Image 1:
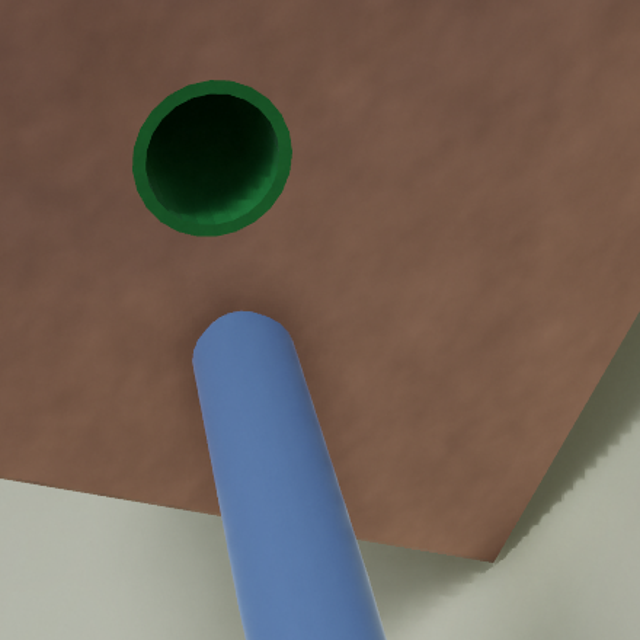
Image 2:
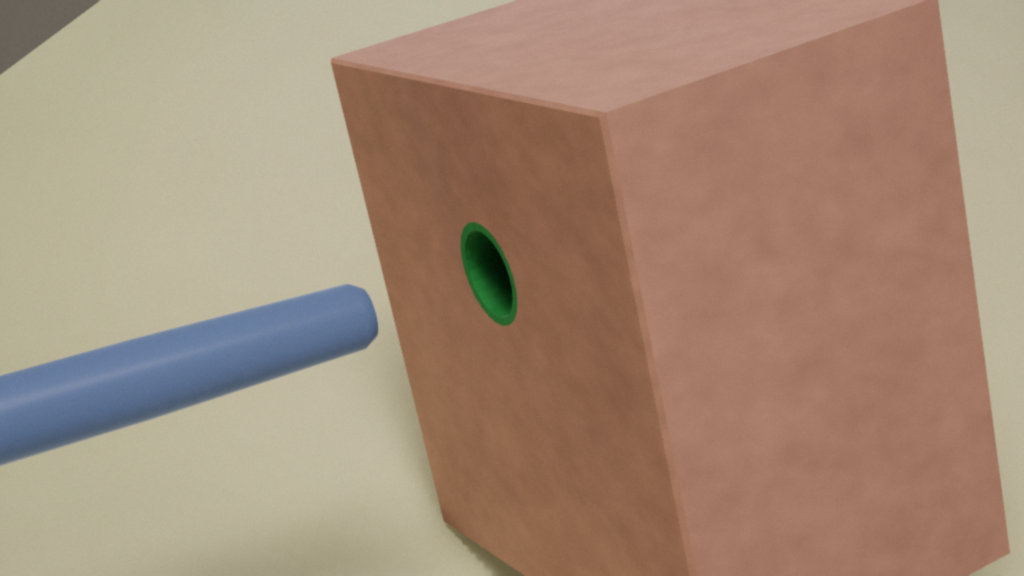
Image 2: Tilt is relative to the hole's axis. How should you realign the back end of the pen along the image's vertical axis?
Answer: Tilt it down

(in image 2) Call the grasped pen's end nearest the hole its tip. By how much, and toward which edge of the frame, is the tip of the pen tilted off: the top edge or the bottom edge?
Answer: 4° toward the bottom edge

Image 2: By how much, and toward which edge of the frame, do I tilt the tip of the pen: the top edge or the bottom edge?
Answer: 4° toward the top edge

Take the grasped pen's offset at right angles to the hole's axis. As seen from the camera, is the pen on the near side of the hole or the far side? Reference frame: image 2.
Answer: far

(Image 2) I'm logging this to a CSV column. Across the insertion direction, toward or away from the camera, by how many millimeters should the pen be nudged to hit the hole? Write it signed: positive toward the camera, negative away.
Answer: 10

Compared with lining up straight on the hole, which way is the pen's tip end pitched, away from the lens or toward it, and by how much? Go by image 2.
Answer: Toward the lens, 3°
